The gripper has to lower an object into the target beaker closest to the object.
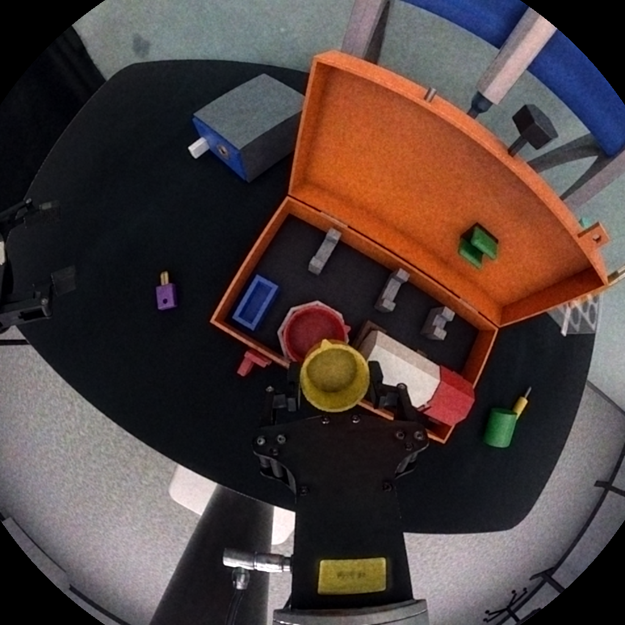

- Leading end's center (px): [331, 367]
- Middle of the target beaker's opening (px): [315, 337]
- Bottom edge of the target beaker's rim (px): [315, 366]
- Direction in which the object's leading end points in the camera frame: [0.02, 0.03, 1.00]
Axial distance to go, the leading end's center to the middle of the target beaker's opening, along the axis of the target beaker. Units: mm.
Hard to tell from nearly end-on: roughly 5 to 28 mm. A look from the side would settle it.
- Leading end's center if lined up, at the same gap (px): [316, 337]
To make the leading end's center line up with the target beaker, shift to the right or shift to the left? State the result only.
Left
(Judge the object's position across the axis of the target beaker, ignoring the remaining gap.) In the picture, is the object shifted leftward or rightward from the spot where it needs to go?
It's shifted rightward.
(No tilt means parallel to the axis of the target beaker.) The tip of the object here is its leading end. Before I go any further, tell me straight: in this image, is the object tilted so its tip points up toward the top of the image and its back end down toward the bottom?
Yes
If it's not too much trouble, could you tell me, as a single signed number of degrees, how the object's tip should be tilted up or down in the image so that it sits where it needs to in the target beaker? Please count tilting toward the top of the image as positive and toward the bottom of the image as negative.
-2°
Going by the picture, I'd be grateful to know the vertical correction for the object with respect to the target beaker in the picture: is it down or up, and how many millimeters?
Up, 25.5 mm
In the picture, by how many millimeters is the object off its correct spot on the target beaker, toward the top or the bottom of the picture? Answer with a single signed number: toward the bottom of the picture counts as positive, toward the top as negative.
+25.5 mm
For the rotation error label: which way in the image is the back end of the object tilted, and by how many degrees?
Left, 4°
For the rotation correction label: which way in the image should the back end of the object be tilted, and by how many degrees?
Right, 4°
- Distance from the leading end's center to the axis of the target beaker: 28.7 mm
